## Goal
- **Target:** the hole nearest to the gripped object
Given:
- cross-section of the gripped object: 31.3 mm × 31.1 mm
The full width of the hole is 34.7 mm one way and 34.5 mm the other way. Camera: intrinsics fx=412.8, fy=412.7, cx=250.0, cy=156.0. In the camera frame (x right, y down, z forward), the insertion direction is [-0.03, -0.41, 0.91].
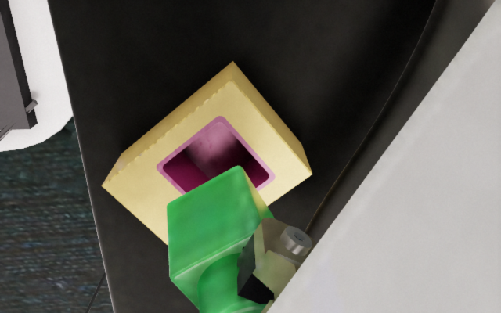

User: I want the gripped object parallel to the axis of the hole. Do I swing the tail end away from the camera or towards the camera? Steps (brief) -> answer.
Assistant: Leading end at (222, 212)
30 mm back along its center line: (235, 269)
If it were straight, that would be at (219, 263)
The difference has a component of 5.4 px away from the camera
At about 2.57 px/mm, that's 5.4 / 2.57 = 2.1 mm
Its tail end leans asin(2.1 / 30) = 4° that way, so its leading end points towards the camera
=> towards
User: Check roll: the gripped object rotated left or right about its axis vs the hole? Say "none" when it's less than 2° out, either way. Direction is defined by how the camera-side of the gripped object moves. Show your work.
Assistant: Across its leading end, its midline runs from (186, 231) to (258, 192)
Matched to the hole, that would run from (191, 236) to (254, 187)
So it's rolled about 11° right
=> right
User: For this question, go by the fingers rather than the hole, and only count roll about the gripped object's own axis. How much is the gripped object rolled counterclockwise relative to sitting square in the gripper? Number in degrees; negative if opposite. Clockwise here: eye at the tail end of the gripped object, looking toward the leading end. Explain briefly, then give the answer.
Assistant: Across its leading end, its midline runs from (186, 231) to (258, 192)
Square in the fingers, that would run from (204, 242) to (242, 179)
So it's rolled about 33° clockwise
=> -33
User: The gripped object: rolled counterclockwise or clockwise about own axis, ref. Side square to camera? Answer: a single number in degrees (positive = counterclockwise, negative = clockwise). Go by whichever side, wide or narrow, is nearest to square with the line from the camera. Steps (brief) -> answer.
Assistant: Across its leading end, its midline runs from (186, 231) to (258, 192)
Square to the camera, that would run from (181, 221) to (262, 202)
So it's rolled about 19° counterclockwise
=> 19
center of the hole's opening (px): (216, 172)
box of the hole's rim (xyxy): [160, 119, 271, 219]
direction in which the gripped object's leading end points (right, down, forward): [-0.20, -0.48, 0.85]
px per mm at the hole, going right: 2.3
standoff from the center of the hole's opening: 30.4 mm
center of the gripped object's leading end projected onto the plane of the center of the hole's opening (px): (224, 175)
